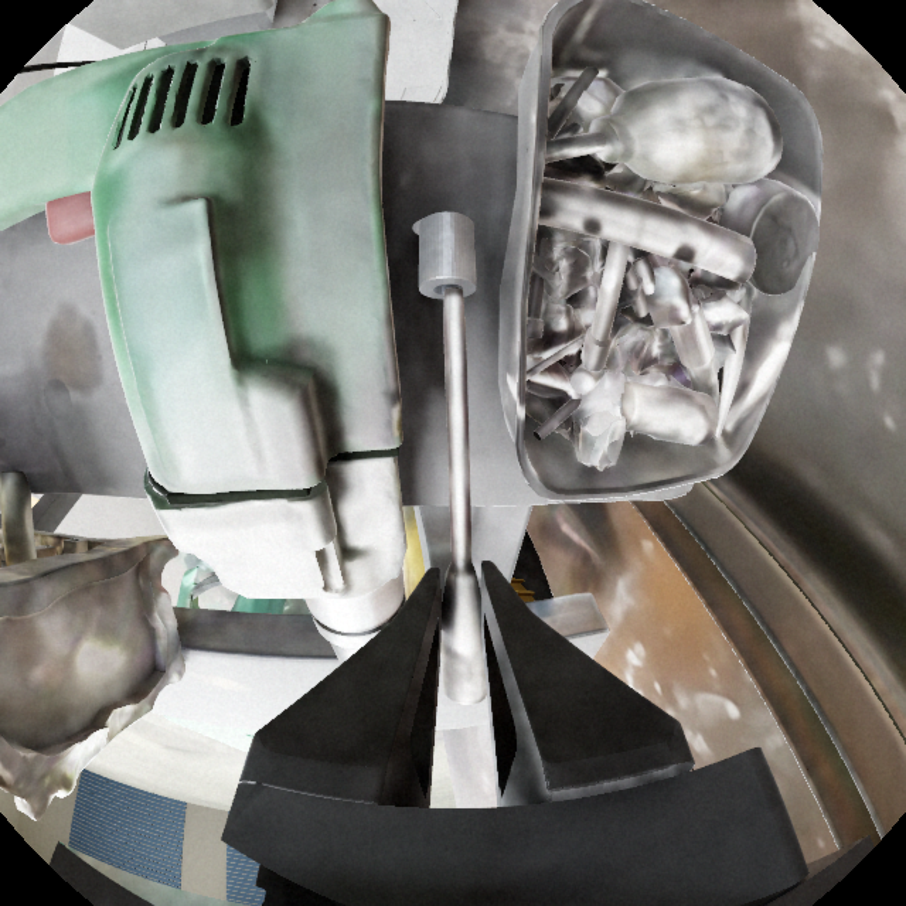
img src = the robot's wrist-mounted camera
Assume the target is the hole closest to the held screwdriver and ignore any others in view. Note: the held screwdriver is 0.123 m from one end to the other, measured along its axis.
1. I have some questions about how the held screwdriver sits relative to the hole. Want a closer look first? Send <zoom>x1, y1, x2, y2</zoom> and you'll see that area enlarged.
<zoom>380, 250, 530, 400</zoom>
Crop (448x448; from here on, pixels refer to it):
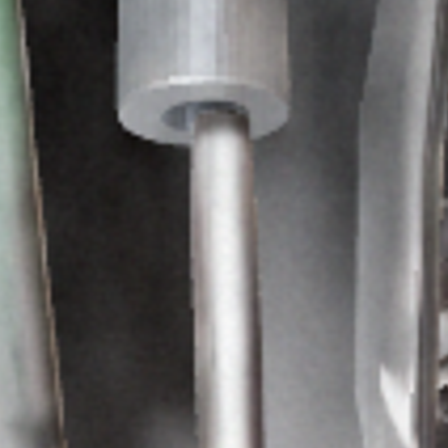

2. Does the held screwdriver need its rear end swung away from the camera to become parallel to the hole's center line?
no

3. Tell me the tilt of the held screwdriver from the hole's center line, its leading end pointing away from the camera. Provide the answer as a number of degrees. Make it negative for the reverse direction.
-8

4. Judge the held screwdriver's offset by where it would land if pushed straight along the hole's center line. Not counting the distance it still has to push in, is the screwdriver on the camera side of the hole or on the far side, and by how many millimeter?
On the camera side, 1.8 mm.

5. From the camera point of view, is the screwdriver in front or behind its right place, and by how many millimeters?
In front, 1.8 mm

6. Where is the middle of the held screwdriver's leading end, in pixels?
(221,113)

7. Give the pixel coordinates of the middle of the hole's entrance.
(204,115)

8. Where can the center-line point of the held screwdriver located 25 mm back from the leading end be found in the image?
(228,395)

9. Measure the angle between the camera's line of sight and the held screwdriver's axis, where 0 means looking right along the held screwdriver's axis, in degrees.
75°

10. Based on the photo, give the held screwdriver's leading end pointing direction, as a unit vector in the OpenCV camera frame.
[-0.03, -0.99, -0.15]

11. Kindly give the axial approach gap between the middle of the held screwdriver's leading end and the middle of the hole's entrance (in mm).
0.6 mm

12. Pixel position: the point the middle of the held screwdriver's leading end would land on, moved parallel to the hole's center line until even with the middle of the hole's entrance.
(220,107)

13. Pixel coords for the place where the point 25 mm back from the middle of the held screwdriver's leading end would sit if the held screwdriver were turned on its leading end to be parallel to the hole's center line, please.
(228,392)
